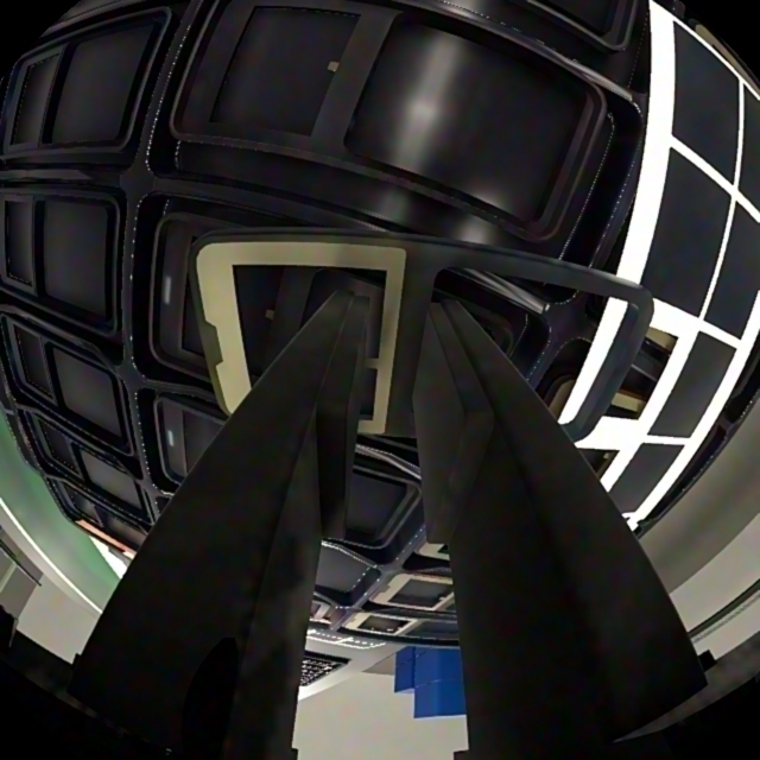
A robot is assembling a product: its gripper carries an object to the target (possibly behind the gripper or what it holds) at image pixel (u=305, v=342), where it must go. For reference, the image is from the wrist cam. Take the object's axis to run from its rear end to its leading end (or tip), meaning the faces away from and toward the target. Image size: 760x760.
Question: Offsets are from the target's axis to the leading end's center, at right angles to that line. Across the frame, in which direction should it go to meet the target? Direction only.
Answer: left
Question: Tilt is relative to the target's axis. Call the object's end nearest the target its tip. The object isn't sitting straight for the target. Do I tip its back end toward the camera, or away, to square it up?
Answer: Toward
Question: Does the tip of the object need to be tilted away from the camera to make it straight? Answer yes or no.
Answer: yes
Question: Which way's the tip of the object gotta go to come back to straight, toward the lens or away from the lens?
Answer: Away
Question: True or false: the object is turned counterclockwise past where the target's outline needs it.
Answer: True
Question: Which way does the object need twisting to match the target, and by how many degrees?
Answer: Clockwise, 15°
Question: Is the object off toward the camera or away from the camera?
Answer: toward the camera
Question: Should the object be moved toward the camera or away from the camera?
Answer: away from the camera
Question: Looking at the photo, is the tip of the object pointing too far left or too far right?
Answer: It's pointing too far left.
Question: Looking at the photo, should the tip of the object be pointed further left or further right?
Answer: It should be pointed further right.
